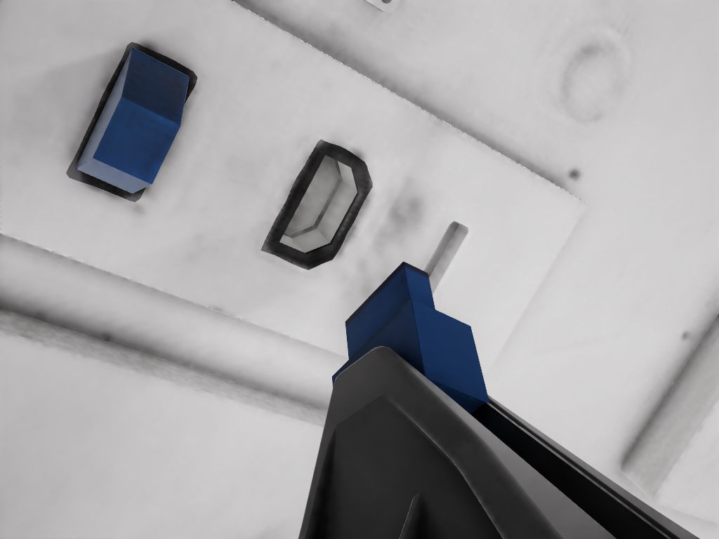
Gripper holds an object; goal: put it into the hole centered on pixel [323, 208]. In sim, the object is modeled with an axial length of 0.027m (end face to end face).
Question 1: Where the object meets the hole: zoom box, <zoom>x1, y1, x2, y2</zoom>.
<zoom>170, 140, 480, 450</zoom>
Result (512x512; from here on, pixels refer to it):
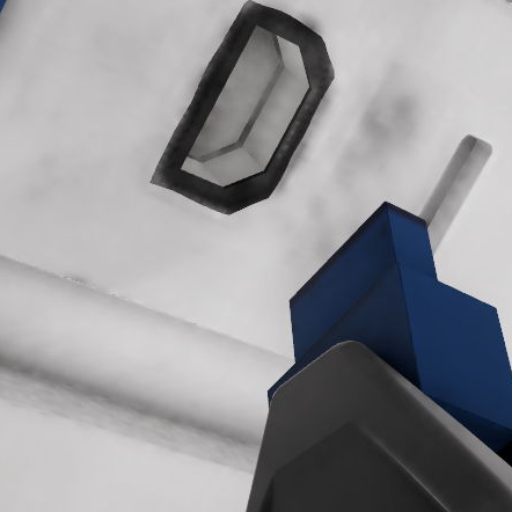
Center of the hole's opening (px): (253, 114)
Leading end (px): (366, 266)
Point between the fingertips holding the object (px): (374, 387)
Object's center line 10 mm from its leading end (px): (377, 339)
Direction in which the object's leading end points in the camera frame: [-0.08, -0.68, 0.73]
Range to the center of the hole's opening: 15.4 cm
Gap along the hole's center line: 21.1 mm
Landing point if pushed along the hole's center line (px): (293, 191)
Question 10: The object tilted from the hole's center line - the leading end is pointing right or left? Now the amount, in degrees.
Right, 16 degrees
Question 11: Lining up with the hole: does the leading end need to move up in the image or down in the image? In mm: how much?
Up, 10.1 mm
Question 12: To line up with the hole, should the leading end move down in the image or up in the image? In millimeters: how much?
Up, 10.1 mm
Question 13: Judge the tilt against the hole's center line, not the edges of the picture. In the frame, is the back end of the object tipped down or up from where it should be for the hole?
down
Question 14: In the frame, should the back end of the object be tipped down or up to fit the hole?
up
